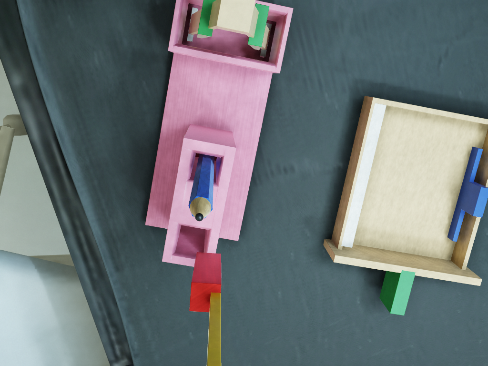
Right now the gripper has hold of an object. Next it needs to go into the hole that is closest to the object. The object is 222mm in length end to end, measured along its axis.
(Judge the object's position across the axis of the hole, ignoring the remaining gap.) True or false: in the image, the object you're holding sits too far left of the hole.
False

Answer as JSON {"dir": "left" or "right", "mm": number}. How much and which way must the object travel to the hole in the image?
{"dir": "left", "mm": 11.7}

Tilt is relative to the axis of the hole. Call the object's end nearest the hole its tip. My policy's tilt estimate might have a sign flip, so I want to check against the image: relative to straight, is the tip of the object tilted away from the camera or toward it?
The tip is tilted away from the camera.

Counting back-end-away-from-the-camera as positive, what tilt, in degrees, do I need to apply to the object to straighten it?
5 degrees

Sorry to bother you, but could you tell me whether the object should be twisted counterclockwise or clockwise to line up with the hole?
Clockwise

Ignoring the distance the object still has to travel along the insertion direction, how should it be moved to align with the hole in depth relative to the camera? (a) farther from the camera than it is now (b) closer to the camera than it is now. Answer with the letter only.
b

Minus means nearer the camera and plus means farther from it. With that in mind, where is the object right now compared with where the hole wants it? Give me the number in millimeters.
+4.4 mm

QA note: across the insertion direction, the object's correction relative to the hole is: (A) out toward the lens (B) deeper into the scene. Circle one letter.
A
